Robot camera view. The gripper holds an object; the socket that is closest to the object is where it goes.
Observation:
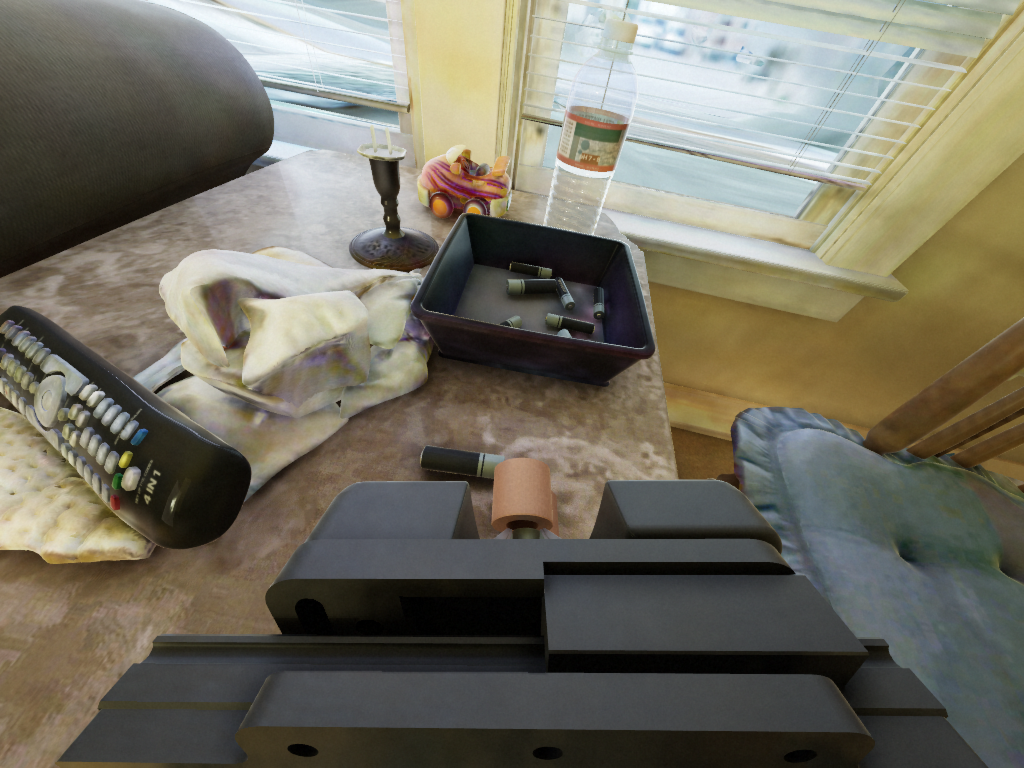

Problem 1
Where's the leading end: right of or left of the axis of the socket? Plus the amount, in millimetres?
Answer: 1.8 mm right
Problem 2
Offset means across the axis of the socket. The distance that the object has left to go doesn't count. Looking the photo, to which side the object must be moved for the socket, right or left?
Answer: Left
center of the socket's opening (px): (522, 525)
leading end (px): (526, 529)
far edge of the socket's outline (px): (522, 531)
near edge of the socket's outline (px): (522, 519)
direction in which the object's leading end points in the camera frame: [0.02, -0.76, 0.65]
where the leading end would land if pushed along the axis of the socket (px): (526, 527)
